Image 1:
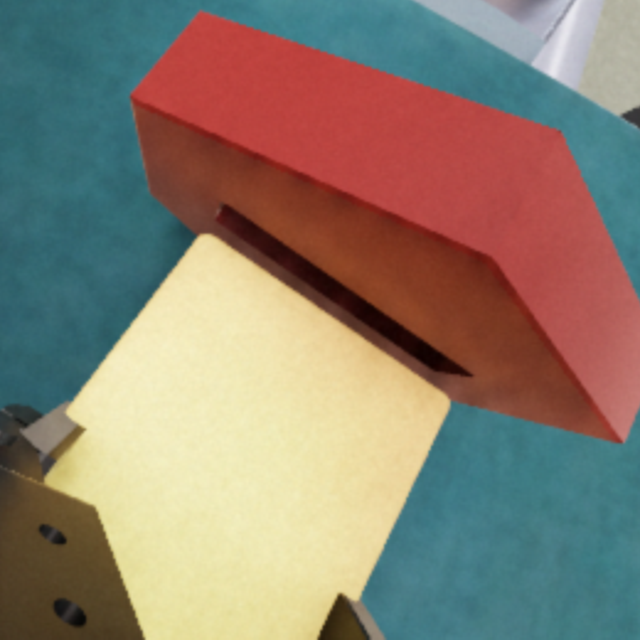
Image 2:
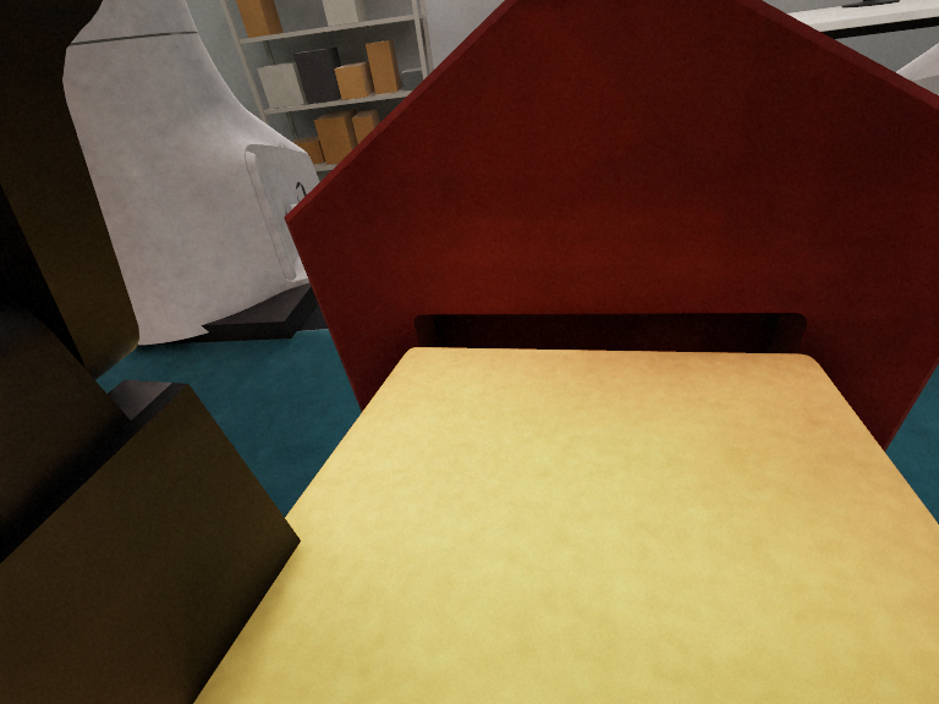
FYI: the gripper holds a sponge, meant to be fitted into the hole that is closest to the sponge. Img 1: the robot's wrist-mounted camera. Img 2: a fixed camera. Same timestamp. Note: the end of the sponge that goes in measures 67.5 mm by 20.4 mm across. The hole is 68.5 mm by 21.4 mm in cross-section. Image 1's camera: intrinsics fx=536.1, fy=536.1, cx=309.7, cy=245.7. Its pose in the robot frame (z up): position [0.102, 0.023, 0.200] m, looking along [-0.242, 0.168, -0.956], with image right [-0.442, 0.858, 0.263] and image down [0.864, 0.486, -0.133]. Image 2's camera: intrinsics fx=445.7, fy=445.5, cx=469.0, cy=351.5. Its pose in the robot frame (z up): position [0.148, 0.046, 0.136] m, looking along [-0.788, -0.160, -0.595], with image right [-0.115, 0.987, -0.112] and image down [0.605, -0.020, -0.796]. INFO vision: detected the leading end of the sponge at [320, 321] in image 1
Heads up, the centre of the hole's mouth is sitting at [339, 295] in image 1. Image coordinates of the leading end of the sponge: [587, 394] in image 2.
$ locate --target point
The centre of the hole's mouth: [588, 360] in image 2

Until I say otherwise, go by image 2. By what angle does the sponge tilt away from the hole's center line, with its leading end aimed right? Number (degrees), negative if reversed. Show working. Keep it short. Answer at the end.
Leading end at [587, 394]
30 mm back along its center line: [583, 529]
If it were straight, that would be at [583, 547]
The difference has a component of 0.1 px left
At about 8.0 px/mm, that's 0.1 / 8.0 = 0.0 mm
Its back end leans asin(0.0 / 30) = 0° that way
Final answer: 0
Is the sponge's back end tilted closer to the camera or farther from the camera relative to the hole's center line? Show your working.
Leading end at [587, 394]
30 mm back along its center line: [583, 529]
If it were straight, that would be at [583, 547]
The difference has a component of 16.0 px closer to the camera
At about 4.23 px/mm, that's 16.0 / 4.23 = 3.8 mm
Its back end leans asin(3.8 / 30) = 7° that way, so its leading end points farther from the camera
Final answer: closer
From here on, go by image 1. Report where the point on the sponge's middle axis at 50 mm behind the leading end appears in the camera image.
[197, 531]
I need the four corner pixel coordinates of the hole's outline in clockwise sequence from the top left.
[220, 199], [477, 378], [433, 371], [214, 220]
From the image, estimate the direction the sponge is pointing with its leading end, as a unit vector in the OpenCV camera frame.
[0.49, -0.78, 0.38]
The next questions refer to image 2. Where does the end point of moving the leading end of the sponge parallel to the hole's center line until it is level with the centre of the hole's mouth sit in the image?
[587, 369]
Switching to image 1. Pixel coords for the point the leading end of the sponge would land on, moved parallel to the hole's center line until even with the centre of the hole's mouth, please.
[336, 295]
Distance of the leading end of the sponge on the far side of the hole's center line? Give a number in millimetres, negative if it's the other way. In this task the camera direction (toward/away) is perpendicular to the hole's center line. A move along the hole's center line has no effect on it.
+2.1
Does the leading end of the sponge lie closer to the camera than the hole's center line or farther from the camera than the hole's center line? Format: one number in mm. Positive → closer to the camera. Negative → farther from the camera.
-2.1
